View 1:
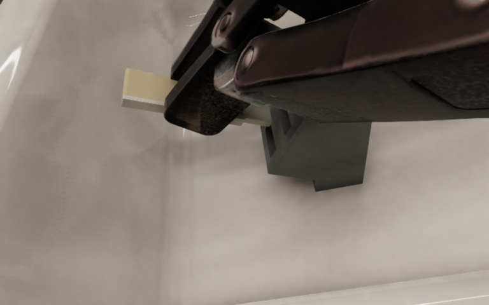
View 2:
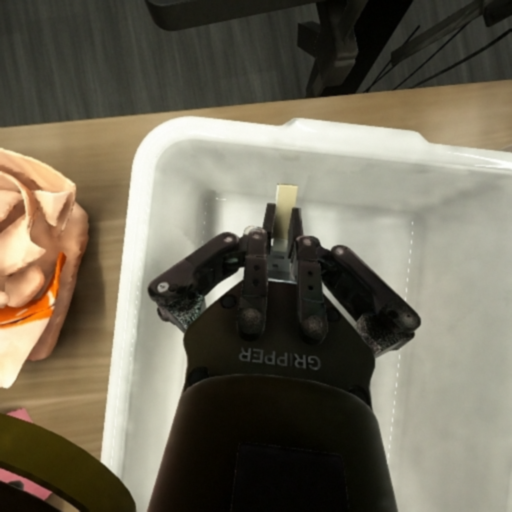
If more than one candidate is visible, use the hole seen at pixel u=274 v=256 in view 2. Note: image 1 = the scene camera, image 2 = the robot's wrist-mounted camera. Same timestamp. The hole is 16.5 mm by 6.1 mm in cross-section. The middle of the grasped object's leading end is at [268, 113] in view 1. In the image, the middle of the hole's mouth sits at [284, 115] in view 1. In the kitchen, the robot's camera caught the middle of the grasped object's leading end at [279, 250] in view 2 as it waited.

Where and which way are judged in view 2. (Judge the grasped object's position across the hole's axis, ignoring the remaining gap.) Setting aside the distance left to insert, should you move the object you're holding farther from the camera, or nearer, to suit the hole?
Nearer
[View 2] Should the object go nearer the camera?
Yes
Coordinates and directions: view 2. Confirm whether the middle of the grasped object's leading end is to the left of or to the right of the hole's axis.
right
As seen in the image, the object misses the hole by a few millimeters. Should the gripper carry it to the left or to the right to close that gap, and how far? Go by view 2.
To the left, 3.4 mm
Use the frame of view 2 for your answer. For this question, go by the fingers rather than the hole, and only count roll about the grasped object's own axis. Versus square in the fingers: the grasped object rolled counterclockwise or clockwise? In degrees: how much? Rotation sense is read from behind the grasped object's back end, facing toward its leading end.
1 degree clockwise
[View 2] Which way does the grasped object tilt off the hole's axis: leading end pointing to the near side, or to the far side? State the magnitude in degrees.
1 degree to the far side
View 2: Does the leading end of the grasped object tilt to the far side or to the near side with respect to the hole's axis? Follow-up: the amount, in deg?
1 degree to the far side
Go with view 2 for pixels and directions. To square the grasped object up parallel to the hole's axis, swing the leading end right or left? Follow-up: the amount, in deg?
2 degrees left
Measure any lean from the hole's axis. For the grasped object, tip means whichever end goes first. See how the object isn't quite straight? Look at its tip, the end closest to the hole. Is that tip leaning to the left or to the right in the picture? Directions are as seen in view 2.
Right
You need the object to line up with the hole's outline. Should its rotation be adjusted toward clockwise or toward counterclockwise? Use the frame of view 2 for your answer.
It should be adjusted toward counterclockwise.
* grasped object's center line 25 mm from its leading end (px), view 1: [208, 102]
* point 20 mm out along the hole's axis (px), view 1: [235, 106]
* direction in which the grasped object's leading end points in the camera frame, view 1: [0.93, 0.13, 0.35]
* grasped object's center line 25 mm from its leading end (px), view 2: [282, 223]
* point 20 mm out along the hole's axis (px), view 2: [277, 235]
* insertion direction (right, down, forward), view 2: [-0.09, 0.86, 0.49]
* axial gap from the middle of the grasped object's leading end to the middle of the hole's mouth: 4.5 mm
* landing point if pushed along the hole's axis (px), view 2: [278, 255]
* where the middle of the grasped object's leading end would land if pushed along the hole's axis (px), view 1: [279, 115]
